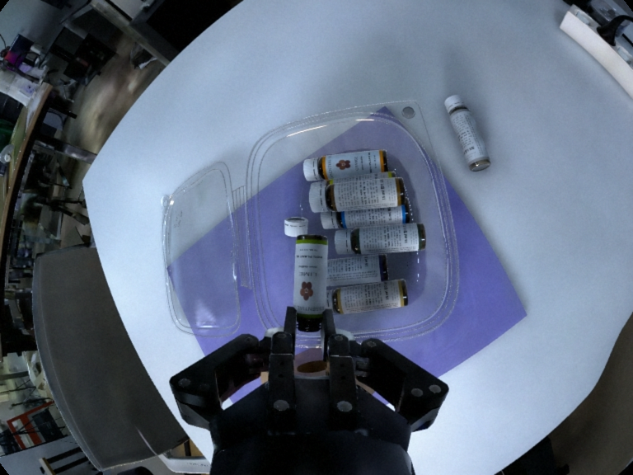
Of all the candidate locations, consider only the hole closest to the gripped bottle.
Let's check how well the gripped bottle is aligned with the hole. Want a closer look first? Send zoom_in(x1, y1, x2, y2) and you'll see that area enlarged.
zoom_in(220, 230, 450, 460)
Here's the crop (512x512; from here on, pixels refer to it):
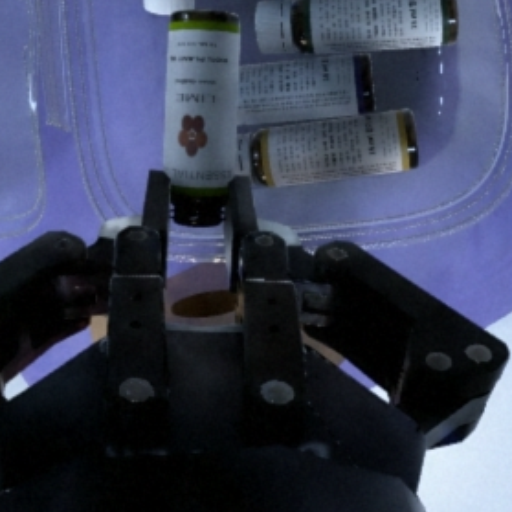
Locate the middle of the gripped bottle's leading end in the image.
[197, 222]
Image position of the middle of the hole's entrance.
[210, 303]
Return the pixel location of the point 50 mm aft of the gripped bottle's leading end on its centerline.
[202, 73]
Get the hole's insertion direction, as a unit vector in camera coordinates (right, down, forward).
[0.16, 0.98, -0.15]
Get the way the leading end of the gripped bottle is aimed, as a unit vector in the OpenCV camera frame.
[-0.04, 0.99, -0.12]
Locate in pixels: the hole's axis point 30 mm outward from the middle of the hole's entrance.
[196, 218]
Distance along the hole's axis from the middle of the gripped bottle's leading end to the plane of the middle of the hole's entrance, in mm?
27.8 mm
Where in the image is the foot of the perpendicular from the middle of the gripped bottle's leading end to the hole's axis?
[197, 224]
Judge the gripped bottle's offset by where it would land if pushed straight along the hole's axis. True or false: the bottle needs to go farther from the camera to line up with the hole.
False
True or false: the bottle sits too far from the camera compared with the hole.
True
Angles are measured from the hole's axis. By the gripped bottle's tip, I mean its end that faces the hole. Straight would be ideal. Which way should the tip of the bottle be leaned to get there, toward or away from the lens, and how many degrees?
Toward the lens, 3°
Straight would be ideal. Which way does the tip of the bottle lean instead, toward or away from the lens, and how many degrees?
Away from the lens, 3°
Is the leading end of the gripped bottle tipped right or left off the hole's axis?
left
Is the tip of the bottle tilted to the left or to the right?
The tip is tilted to the left.
